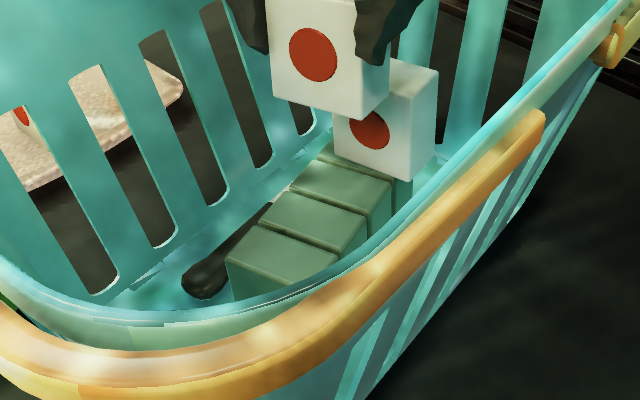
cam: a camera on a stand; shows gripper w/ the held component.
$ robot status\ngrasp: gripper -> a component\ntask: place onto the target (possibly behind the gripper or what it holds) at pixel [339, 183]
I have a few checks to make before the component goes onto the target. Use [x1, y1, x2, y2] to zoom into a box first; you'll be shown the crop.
[180, 0, 490, 310]
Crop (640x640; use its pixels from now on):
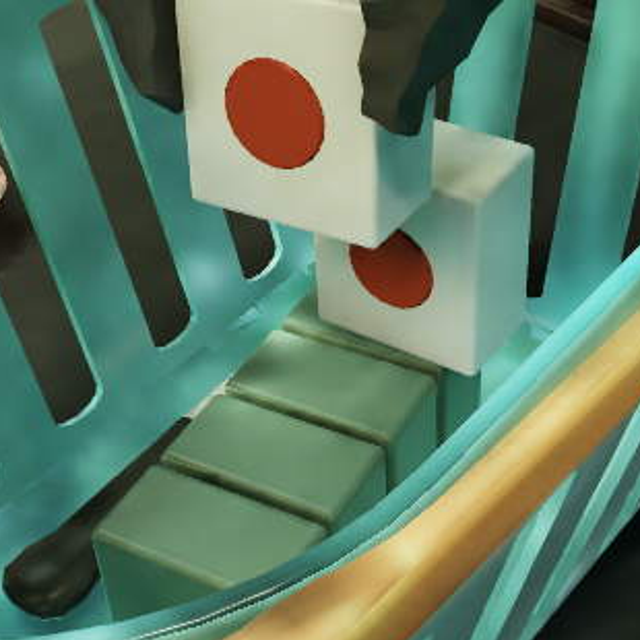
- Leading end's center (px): (311, 199)
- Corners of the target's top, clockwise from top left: (273, 324), (439, 375), (391, 440), (220, 383)

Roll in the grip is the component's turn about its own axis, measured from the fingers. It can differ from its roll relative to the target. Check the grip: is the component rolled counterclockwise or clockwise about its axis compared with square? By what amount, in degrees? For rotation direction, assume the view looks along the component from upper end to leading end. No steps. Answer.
0°

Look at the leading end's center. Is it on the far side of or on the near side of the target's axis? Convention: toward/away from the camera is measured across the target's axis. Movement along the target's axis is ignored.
Near side

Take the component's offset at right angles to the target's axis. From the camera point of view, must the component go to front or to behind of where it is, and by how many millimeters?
To behind, 2 mm
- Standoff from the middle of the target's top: 41 mm
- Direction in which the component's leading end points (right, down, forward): [0.03, 0.79, 0.61]

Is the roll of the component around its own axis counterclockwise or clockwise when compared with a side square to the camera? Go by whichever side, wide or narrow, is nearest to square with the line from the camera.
Clockwise

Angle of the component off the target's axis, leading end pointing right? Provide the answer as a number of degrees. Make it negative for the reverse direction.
-2

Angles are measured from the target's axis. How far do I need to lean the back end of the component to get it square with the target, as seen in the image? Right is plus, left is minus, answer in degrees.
-2°
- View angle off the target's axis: 50°
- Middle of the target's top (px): (329, 379)

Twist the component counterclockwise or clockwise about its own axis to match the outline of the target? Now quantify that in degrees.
Counterclockwise, 1°
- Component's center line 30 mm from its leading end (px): (306, 25)
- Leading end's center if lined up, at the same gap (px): (318, 193)

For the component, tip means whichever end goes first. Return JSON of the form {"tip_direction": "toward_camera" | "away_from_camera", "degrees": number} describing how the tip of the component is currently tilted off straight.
{"tip_direction": "toward_camera", "degrees": 4}

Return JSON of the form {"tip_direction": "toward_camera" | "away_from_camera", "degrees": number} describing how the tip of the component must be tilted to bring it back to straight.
{"tip_direction": "away_from_camera", "degrees": 4}
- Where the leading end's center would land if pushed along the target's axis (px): (323, 385)
